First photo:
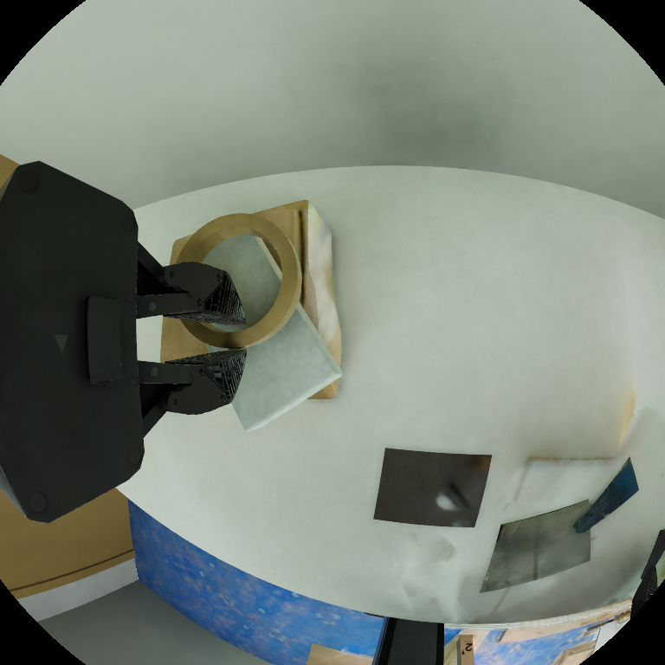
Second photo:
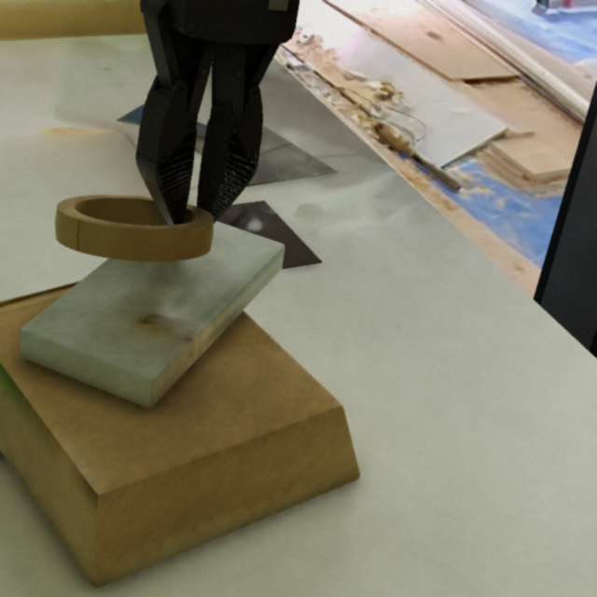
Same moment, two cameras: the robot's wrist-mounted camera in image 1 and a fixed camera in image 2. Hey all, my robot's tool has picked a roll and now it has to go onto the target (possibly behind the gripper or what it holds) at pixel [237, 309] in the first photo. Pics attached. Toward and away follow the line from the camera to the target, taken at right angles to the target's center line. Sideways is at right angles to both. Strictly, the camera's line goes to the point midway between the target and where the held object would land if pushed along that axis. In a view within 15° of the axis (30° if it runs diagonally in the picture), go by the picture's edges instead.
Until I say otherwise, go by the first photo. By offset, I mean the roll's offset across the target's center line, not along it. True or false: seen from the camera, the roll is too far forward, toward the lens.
True
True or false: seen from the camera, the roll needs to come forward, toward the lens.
False
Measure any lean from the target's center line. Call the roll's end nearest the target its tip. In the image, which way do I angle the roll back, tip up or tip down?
Tip down
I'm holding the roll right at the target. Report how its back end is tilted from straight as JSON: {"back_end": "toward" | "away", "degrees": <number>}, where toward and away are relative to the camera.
{"back_end": "toward", "degrees": 17}
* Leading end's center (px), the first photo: [239, 282]
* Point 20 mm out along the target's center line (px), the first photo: [222, 303]
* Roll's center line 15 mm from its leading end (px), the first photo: [231, 279]
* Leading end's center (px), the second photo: [134, 242]
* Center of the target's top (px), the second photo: [163, 282]
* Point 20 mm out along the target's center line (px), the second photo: [165, 255]
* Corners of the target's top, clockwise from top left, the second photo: [19, 328], [173, 205], [286, 243], [152, 380]
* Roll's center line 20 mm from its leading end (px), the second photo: [136, 210]
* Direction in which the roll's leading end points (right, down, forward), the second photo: [-0.11, 0.96, 0.27]
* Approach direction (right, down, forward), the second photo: [-0.12, 0.83, 0.55]
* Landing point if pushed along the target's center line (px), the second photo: [132, 272]
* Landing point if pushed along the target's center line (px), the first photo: [255, 291]
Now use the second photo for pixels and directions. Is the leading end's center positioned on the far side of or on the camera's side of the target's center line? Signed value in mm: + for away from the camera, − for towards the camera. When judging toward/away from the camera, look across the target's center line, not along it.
8.5
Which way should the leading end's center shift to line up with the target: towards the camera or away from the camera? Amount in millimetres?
Towards, 8.5 mm
